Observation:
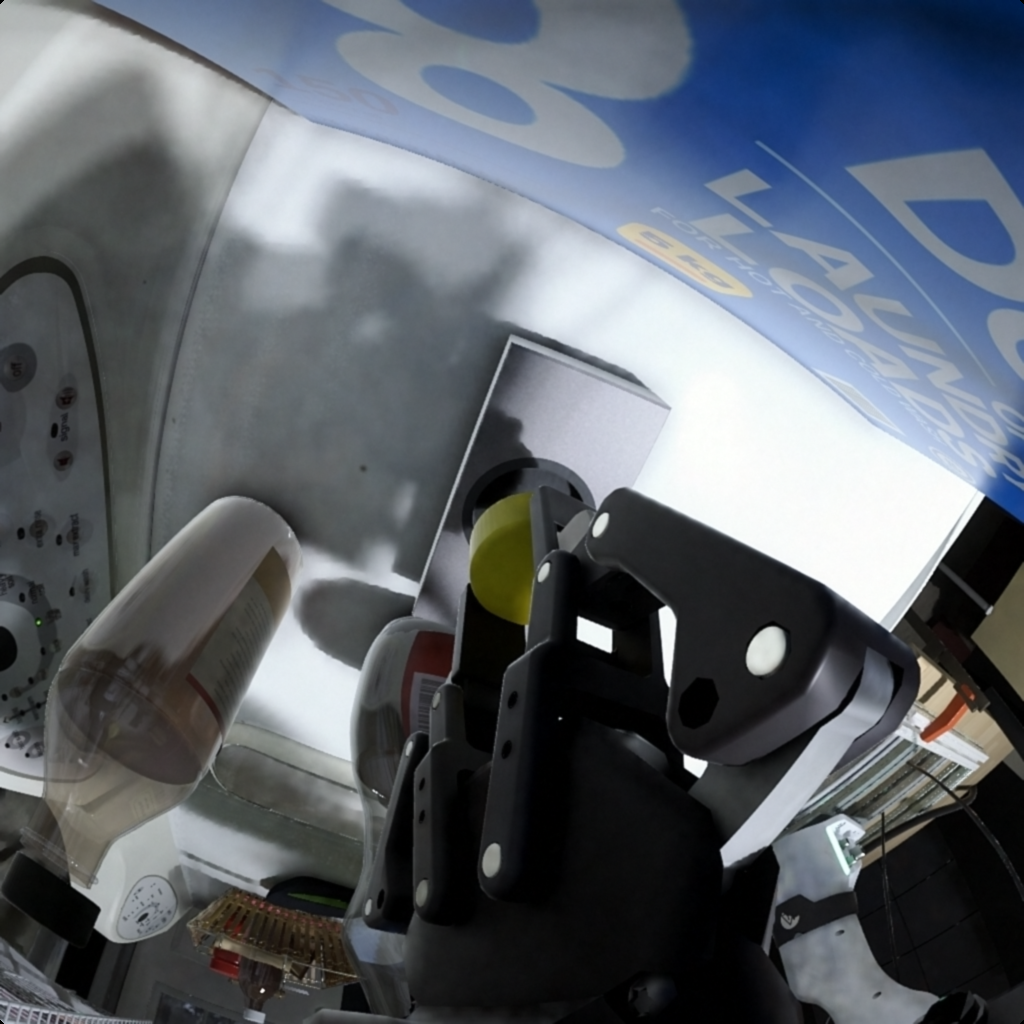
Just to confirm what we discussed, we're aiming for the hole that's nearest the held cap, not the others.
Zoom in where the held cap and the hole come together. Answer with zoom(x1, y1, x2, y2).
zoom(370, 360, 650, 640)
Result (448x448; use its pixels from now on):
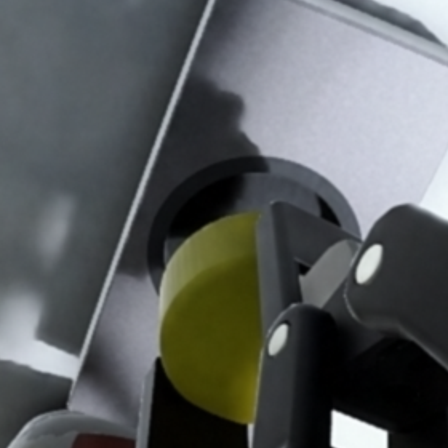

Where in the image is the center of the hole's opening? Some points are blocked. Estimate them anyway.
(255, 257)

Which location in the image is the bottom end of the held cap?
(258, 298)

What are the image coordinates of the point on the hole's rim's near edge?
(248, 173)

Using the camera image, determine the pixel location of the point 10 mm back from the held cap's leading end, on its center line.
(261, 326)

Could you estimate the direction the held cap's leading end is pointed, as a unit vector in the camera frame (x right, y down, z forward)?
[-0.03, -0.49, 0.87]

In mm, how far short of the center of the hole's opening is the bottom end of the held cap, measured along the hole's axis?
29.6 mm

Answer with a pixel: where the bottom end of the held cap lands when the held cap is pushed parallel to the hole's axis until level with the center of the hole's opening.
(252, 233)

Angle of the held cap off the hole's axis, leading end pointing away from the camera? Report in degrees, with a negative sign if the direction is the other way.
-2

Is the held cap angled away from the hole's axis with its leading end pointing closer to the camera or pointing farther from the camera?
Closer

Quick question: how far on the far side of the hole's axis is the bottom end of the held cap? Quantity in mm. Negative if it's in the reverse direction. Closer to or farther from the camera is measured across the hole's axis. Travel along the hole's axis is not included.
-6.5

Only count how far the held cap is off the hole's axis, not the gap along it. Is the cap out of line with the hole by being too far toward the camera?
Yes

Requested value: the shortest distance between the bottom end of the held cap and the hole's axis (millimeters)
6.5 mm
